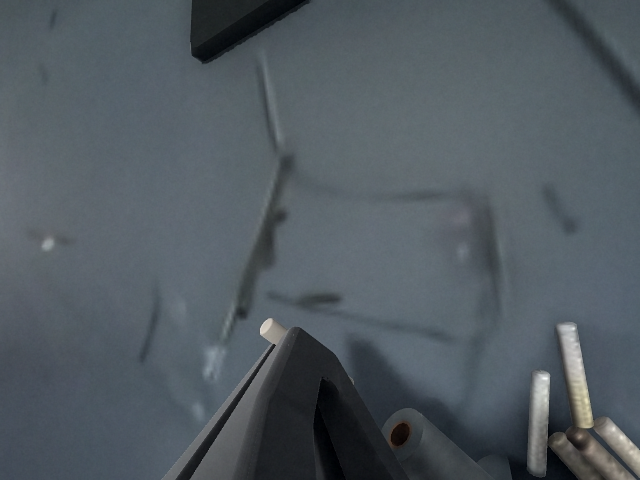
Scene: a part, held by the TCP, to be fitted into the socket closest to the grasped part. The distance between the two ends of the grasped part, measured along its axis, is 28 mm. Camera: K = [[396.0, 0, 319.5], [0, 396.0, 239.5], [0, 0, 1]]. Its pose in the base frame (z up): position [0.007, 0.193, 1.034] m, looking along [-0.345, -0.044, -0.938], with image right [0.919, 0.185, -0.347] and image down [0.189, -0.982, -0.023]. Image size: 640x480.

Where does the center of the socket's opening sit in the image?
[400, 434]
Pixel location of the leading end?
[348, 387]
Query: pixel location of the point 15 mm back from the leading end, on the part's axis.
[306, 355]
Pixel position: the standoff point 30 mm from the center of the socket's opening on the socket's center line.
[310, 357]
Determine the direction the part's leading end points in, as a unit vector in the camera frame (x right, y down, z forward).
[0.70, 0.63, 0.34]
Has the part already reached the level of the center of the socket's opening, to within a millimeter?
No
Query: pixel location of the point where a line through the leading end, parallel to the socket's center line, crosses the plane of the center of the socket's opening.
[381, 416]
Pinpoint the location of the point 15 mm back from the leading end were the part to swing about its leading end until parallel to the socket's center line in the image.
[306, 351]
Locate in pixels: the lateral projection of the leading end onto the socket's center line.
[364, 403]
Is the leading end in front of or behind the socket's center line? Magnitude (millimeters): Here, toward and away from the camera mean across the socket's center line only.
9.5 mm behind
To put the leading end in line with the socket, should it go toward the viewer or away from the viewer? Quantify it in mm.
9.5 mm toward
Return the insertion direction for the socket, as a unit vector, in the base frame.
[0.68, -0.55, -0.49]
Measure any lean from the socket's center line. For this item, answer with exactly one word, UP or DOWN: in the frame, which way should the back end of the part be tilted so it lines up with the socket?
UP
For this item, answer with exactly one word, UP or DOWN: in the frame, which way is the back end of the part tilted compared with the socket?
DOWN
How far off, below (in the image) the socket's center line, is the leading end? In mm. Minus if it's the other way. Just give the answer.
-0.4
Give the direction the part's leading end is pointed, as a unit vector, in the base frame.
[0.64, -0.51, -0.58]
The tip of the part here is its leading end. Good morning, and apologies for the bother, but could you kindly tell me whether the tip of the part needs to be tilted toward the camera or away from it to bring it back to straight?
Toward
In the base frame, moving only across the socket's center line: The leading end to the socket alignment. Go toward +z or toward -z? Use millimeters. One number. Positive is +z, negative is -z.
+7.4
